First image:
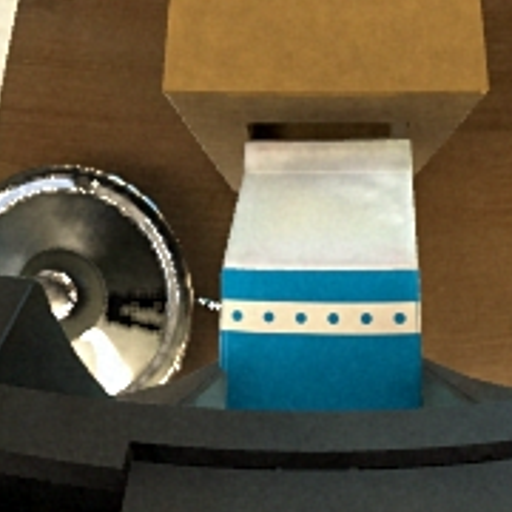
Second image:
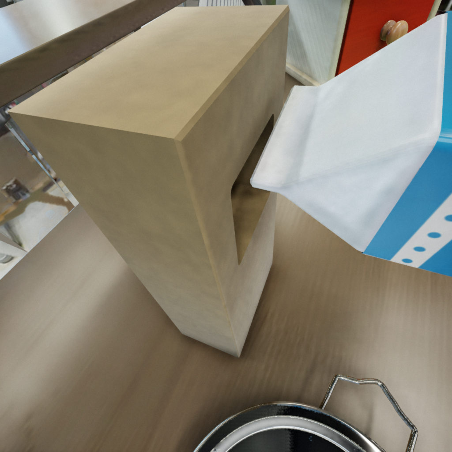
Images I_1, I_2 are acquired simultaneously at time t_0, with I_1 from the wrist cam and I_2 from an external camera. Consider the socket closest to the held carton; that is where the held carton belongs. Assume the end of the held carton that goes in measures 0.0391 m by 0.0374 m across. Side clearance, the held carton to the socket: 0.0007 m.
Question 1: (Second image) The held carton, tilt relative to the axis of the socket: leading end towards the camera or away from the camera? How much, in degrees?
0 deg
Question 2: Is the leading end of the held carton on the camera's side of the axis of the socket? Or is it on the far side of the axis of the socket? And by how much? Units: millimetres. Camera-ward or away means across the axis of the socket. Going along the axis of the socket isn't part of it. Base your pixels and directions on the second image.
Camera's side, 16.4 mm
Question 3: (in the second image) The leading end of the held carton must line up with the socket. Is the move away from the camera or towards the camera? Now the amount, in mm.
Away, 16.4 mm
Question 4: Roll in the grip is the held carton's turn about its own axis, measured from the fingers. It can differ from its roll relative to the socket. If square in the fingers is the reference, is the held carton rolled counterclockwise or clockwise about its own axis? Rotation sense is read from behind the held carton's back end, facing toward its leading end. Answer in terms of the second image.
Counterclockwise
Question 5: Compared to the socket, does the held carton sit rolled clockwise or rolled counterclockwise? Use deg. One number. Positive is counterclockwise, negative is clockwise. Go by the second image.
8
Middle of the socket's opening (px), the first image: (324, 140)
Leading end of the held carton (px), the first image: (326, 139)
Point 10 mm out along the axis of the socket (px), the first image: (325, 177)
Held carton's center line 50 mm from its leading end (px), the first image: (328, 359)
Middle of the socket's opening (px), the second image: (255, 192)
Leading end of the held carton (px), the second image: (272, 130)
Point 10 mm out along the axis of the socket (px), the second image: (283, 198)
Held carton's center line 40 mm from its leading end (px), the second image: (446, 155)
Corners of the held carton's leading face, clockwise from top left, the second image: (290, 83), (290, 93), (250, 187), (249, 179)
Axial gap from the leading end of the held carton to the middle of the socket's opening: 5.2 mm
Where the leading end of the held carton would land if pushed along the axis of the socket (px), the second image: (254, 128)
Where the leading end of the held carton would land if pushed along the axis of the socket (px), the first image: (326, 117)
